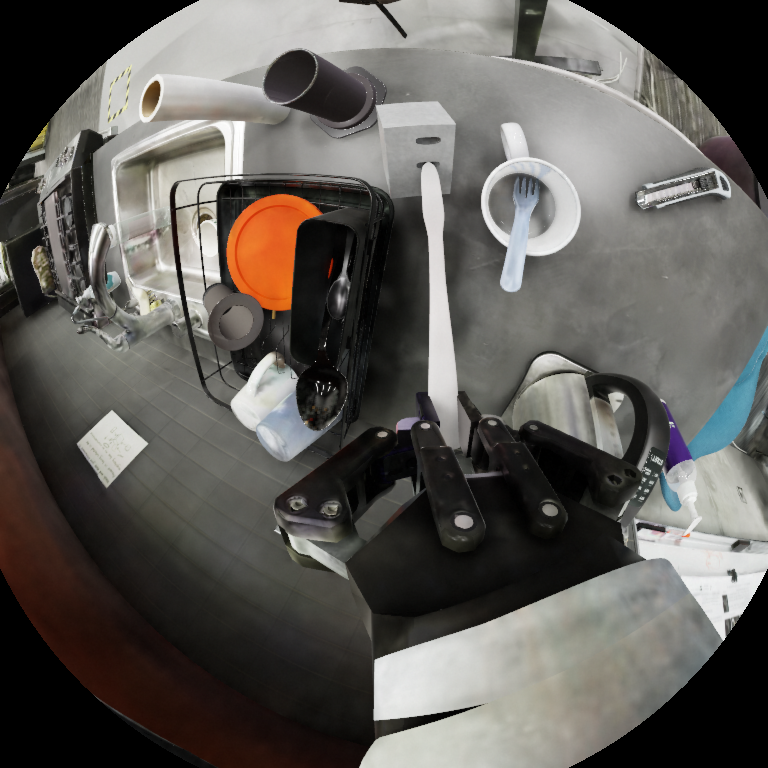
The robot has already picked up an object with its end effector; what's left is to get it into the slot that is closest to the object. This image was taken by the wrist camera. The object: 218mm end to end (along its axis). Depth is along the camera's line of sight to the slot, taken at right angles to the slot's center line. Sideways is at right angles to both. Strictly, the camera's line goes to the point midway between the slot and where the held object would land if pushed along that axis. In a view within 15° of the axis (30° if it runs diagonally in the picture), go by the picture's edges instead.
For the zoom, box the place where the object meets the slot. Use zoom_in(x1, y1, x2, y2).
zoom_in(380, 130, 480, 230)
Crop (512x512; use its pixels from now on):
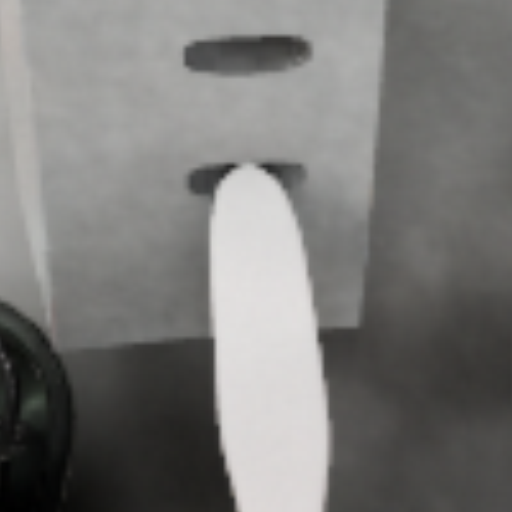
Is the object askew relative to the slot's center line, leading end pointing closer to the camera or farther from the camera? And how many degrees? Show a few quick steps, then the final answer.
If it were straight, the object would be seen about 33° from end-on
It's seen about 37° from end-on
Its rear end leans 37 - 33 = 4° farther from the camera, so its leading end points closer to the camera
=> Closer, 4°
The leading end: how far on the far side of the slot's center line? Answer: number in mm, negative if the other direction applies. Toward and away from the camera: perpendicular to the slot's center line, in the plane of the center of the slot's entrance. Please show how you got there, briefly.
Leading end at (248, 169), slot at (246, 180)
Gap along the axis ≈ 2.7 mm
Pushed straight in, it lands at (244, 161)
Its miss has a component of 18.9 px closer to the camera
Scale that way ≈ 4.88 px/mm
Offset = 18.9 / 4.88 = 3.9 mm
=> -3.9
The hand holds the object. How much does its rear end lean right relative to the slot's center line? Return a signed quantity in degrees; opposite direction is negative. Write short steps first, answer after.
Leading end at (248, 169)
50 mm back along its center line: (271, 371)
If it were straight, that would be at (322, 343)
The difference has a component of 58.0 px left
At about 7.03 px/mm, that's 58.0 / 7.03 = 8.3 mm
Its rear end leans asin(8.3 / 50) = 10° that way, so its leading end points right
=> -10
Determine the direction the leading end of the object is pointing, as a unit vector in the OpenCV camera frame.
[0.02, -0.98, 0.17]
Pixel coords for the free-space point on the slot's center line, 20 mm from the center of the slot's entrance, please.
(273, 242)
